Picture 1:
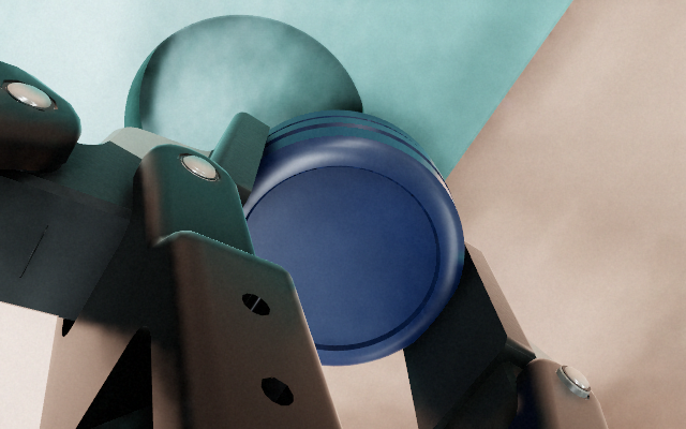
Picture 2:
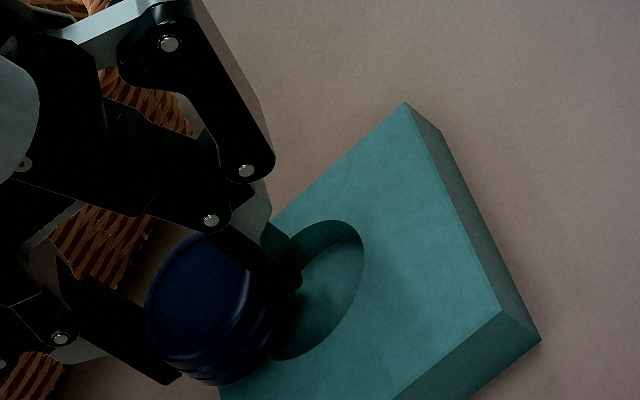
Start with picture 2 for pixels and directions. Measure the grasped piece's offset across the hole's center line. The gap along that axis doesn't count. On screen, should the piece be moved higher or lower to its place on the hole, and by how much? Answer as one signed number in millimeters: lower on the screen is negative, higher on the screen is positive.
+18.1 mm

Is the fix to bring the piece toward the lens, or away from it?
Toward the lens, 15.0 mm.

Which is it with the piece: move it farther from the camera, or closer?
Move it closer to the camera, 15.0 mm.

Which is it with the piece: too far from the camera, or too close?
Too far from the camera, 15.0 mm.

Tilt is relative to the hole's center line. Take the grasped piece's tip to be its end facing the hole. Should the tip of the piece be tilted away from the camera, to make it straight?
No

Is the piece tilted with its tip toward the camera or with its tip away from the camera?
It's tilted 5.6° with its tip away from the camera.
